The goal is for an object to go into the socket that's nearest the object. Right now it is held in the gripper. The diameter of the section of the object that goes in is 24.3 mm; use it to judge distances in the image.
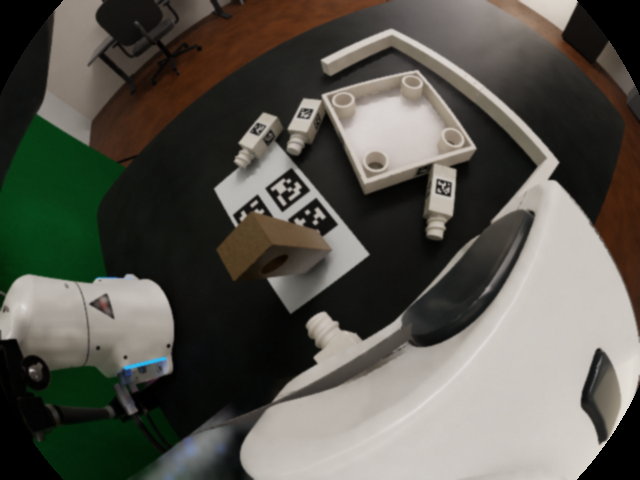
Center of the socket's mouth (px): (274, 264)
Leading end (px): (316, 320)
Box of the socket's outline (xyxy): [260, 254, 288, 274]
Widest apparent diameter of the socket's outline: 32 px
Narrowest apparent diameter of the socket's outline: 10 px
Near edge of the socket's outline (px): (271, 260)
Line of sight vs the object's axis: 69°
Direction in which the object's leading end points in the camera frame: [-0.57, -0.58, 0.58]
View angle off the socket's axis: 72°
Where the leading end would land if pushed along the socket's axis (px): (276, 263)
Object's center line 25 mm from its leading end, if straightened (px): (335, 345)
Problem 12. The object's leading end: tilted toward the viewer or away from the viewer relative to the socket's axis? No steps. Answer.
Away
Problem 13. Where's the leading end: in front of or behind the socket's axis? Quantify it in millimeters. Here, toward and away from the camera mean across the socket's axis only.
Unclear from this view: probably between 5 mm in front and 7 mm behind. I'd look again from closer, or from another side.
